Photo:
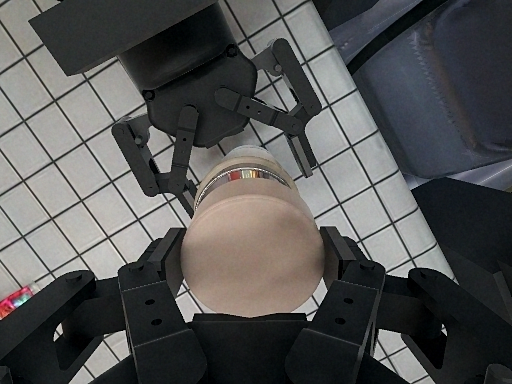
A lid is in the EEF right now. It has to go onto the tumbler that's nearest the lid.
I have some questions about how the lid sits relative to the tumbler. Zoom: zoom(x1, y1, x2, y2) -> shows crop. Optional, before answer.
zoom(150, 110, 370, 330)
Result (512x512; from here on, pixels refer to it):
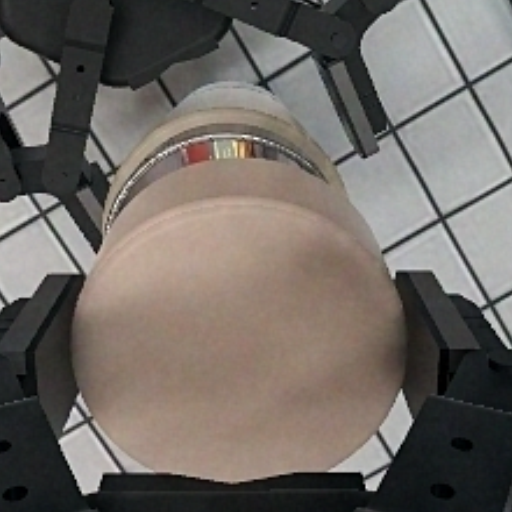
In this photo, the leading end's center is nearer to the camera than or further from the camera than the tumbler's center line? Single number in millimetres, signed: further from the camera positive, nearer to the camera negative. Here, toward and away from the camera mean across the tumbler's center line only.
6.8
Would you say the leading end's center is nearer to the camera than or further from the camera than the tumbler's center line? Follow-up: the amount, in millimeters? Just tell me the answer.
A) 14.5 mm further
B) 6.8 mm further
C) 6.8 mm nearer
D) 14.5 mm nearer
B
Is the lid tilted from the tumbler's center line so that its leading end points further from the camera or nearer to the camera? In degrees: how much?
9° nearer
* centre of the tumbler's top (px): [226, 255]
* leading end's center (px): [240, 295]
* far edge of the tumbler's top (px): [225, 373]
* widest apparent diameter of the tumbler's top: 250 px
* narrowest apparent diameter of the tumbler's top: 239 px
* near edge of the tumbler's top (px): [228, 130]
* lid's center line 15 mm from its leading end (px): [239, 331]
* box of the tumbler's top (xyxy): [102, 131, 351, 372]
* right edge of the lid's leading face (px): [386, 298]
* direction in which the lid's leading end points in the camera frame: [0.00, -0.34, 0.94]
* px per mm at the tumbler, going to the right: 4.4
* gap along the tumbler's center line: 7.8 mm
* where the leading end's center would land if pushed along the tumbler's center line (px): [240, 284]
